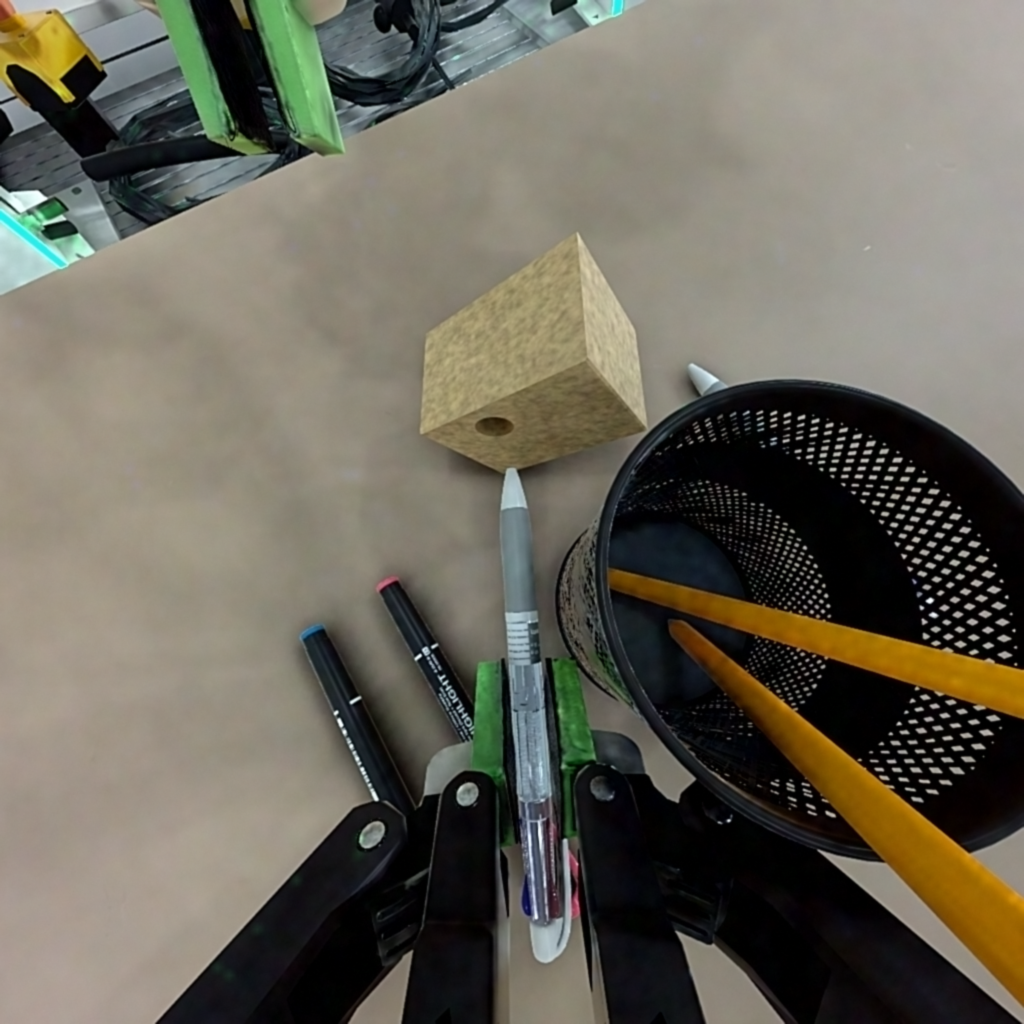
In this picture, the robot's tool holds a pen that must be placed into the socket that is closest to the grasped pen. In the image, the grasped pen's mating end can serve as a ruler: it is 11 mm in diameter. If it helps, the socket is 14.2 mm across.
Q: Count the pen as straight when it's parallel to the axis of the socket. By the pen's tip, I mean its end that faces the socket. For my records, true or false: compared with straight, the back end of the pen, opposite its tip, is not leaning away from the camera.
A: False

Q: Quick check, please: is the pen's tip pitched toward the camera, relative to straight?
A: Yes

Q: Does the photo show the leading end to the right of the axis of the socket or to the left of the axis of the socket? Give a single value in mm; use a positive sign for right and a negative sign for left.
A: +6.0

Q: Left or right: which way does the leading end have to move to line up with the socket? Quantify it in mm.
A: Left, 6.0 mm
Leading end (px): [511, 468]

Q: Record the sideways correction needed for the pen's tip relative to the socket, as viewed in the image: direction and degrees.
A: Right, 3°

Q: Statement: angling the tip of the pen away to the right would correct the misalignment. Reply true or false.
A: true
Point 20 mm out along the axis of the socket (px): [494, 478]
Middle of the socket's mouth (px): [494, 427]
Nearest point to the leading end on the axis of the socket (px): [494, 463]
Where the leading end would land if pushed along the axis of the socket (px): [510, 433]
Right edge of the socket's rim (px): [514, 427]
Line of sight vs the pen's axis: 71 deg

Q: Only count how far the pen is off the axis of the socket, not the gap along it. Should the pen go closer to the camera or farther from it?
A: Closer

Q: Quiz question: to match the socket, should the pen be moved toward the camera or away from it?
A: Toward it
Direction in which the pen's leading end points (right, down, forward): [-0.06, -0.97, 0.22]
